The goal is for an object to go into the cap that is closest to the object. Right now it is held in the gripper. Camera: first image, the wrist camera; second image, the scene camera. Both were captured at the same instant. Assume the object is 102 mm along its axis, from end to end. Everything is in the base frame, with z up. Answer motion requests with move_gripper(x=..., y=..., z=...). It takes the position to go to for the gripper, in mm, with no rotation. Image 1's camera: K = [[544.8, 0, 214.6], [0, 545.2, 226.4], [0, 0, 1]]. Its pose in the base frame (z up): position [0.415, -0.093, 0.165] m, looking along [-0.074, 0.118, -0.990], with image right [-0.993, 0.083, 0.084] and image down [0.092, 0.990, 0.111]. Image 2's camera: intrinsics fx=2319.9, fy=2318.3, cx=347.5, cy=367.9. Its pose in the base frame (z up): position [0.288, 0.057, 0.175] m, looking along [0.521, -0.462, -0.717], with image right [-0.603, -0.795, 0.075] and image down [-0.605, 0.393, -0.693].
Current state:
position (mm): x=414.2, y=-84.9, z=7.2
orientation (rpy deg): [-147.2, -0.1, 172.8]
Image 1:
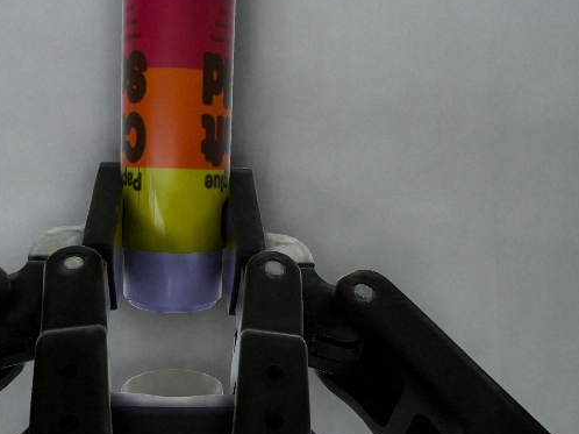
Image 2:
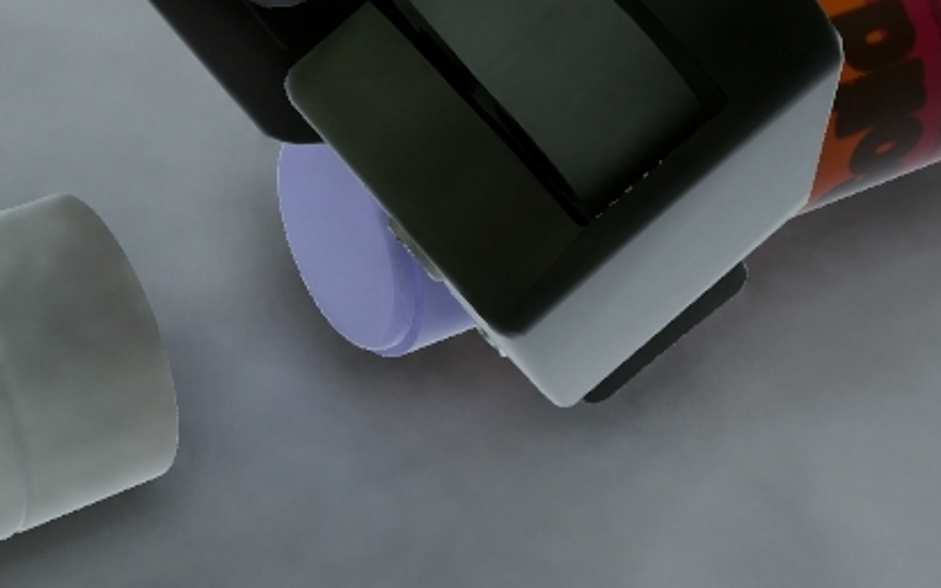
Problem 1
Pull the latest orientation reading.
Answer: [-147.2, -0.1, 172.8]
